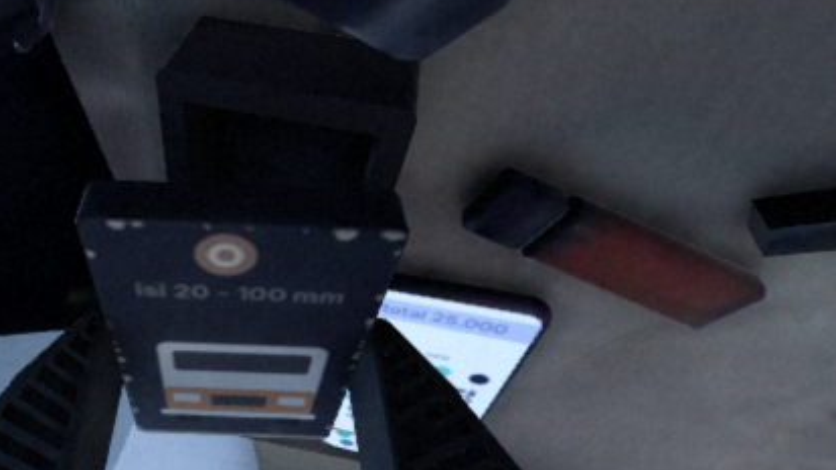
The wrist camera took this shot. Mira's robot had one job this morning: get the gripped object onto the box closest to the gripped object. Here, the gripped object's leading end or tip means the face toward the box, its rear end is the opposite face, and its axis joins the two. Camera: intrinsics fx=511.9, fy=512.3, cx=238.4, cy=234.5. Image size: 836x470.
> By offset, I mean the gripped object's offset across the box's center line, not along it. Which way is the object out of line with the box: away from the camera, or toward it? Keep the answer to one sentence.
It is out of line away from the camera.
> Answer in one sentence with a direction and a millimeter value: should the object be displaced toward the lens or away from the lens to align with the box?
It should be displaced 2.6 mm toward the lens.
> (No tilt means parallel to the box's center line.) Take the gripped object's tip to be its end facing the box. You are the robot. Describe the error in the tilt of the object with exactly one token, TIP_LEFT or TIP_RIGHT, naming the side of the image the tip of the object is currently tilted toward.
TIP_LEFT
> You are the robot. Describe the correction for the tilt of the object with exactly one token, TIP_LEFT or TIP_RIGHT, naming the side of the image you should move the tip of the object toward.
TIP_RIGHT
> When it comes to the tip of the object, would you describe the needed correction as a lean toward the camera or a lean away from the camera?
Toward
